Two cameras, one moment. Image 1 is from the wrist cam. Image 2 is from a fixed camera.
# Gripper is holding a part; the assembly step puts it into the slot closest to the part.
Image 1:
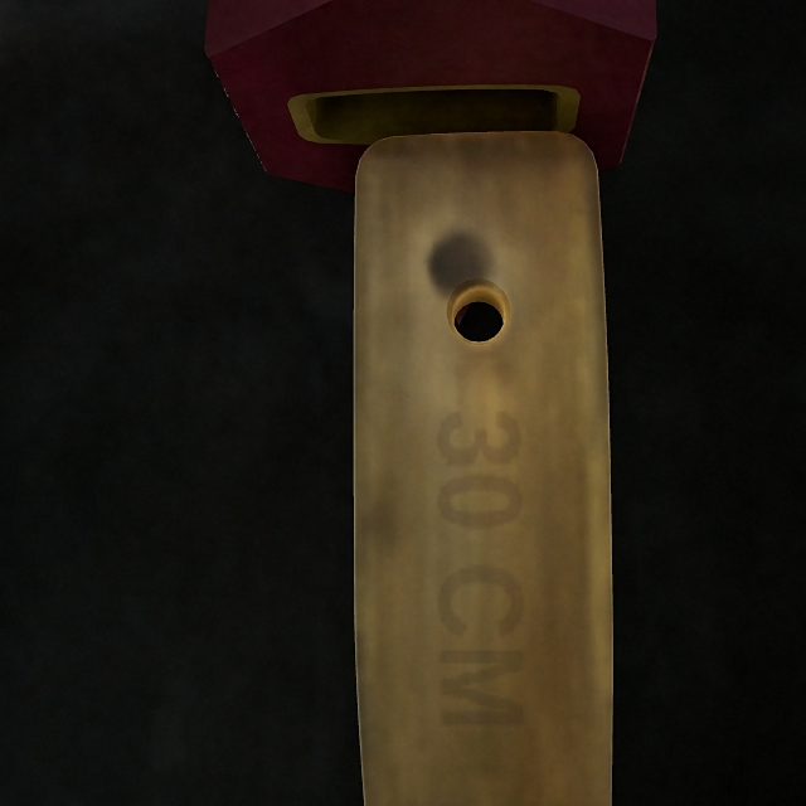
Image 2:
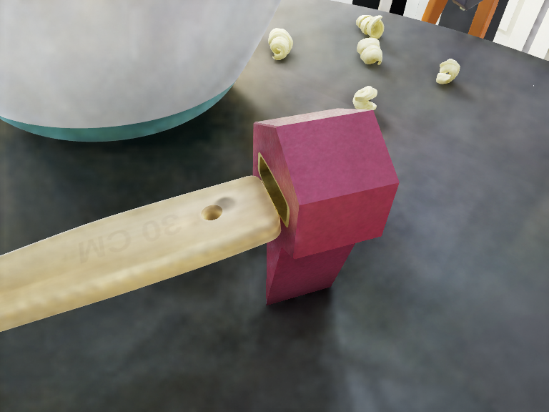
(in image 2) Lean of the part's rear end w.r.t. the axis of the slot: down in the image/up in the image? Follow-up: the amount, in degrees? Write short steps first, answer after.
Leading end at (271, 203)
50 mm back along its center line: (117, 252)
If it were straight, that would be at (111, 238)
The difference has a component of 14.9 px down in the image
At about 3.34 px/mm, that's 14.9 / 3.34 = 4.5 mm
Its rear end leans asin(4.5 / 50) = 5° that way, so its leading end points up in the image
Answer: 5° down
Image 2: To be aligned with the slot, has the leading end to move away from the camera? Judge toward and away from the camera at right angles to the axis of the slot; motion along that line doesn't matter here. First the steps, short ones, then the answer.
Image 2: leading end at (271, 203), slot at (272, 188)
Image 1: leading end at (473, 142), slot at (433, 116)
Let g be the gap along the axis, d the offset away from image 2's camera, and s the offset downward in image 2
s ≈ 4.6 mm
In image 2 it looks 1.4 mm out along the axis: 0.96 g + 0.28 d = 1.4
In image 1 it looks 4.4 mm across the axis (right is positive): -0.65 d + 0.76 s = 4.4
Solving: g = 1.9 mm, d = -1.4 mm
Answer: Yes
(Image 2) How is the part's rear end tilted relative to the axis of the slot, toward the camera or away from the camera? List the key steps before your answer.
If it were straight, the part would be seen about 75° from end-on
It's seen about 79° from end-on
Its rear end leans 79 - 75 = 4° away from the camera, so its leading end points toward the camera
Answer: Away
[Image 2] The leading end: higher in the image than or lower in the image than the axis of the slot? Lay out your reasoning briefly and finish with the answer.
Leading end at (271, 203), slot at (272, 188)
Gap along the axis ≈ 1.9 mm
Pushed straight in, it lands at (276, 201)
Its miss has a component of 14.1 px down in the image
Scale that way ≈ 3.04 px/mm
Offset = 14.1 / 3.04 = 4.6 mm
Answer: Lower
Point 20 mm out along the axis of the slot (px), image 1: (430, 296)
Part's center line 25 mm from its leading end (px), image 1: (476, 373)
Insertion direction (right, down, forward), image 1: [0.02, -0.97, 0.23]
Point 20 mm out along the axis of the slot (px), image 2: (213, 201)
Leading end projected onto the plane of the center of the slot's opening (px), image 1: (473, 127)
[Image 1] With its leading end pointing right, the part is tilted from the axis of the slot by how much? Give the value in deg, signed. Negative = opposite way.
-1
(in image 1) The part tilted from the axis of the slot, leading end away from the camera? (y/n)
No
